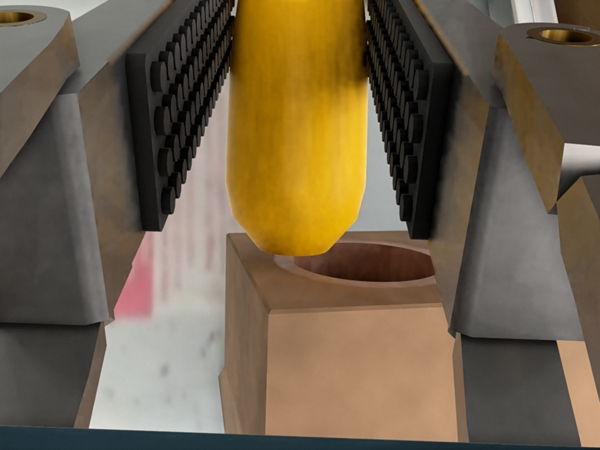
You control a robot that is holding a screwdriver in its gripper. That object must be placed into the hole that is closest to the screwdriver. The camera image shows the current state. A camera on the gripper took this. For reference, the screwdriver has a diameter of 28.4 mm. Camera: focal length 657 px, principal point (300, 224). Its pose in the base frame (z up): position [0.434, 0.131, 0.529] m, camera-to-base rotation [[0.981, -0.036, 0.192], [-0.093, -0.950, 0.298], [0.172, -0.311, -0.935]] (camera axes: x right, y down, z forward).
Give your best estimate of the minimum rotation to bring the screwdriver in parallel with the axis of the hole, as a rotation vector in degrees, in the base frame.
[2, 0, 0]
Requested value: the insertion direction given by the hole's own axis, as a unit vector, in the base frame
[-0.03, -0.86, -0.50]
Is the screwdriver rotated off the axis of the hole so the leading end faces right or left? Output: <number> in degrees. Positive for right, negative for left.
1
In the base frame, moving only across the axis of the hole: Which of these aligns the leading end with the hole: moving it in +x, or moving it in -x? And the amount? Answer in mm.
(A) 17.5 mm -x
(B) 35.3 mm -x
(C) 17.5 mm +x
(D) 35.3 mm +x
C
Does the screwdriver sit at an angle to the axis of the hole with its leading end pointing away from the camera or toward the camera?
Toward
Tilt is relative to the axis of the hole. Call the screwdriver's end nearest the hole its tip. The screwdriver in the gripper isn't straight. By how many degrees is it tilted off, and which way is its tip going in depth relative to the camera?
2°, tip toward the camera
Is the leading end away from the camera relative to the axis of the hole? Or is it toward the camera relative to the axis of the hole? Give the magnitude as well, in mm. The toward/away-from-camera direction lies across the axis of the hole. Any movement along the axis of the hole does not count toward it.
9.9 mm toward
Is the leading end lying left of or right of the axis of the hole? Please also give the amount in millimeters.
15.5 mm left
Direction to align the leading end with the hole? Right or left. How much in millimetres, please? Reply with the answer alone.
15.5 mm right
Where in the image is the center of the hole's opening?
(365, 260)
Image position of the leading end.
(293, 248)
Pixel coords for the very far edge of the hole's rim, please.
(363, 242)
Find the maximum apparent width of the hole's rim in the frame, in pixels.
152
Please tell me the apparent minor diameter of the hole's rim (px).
38
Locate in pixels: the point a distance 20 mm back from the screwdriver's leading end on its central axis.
(295, 152)
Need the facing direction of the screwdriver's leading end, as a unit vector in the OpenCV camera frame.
[-0.02, 0.98, 0.17]
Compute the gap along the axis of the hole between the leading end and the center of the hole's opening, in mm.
4.2
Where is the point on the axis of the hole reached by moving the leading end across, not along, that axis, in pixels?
(366, 241)
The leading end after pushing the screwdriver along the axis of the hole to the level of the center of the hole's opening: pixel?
(293, 268)
